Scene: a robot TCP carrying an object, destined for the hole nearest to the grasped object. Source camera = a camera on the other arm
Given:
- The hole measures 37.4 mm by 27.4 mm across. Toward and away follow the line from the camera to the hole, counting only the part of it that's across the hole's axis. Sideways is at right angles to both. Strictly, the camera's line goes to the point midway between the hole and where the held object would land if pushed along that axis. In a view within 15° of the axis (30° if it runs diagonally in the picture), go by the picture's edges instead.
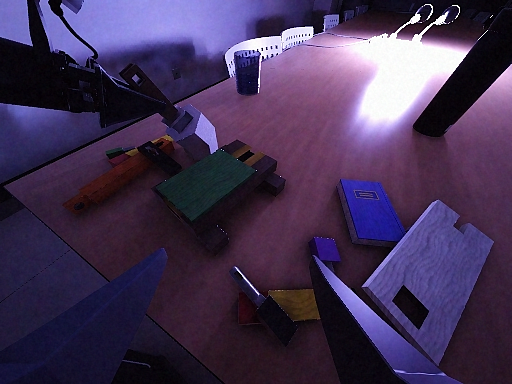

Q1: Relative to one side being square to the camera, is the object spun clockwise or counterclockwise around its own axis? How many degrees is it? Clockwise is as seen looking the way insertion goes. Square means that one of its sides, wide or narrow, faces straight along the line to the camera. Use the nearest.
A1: 8° counterclockwise

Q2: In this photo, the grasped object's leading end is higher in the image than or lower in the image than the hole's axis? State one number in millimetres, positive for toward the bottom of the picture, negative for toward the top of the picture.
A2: 3.7

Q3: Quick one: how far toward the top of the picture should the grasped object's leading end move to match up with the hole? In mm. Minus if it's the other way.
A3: 3.7

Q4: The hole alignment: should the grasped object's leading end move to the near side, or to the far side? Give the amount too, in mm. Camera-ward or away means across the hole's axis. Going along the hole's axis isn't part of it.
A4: Unclear from this view: somewhere between 8.0 mm to the near side and 3.0 mm to the far side. I'd look again from closer, or from another side.

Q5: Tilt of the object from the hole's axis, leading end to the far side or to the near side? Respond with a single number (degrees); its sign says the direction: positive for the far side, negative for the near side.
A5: -11

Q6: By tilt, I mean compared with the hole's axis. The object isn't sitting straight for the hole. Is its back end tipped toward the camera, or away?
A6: Away

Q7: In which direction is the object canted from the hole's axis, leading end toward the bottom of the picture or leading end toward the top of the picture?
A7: down

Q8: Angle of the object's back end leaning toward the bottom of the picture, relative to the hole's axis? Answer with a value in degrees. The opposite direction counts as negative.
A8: -6
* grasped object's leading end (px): (175, 118)
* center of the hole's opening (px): (182, 122)
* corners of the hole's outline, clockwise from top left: (185, 110), (194, 117), (179, 134), (171, 127)
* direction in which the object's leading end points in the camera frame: [0.37, 0.43, 0.82]
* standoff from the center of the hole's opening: 12.3 mm
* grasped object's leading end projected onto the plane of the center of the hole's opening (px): (180, 123)
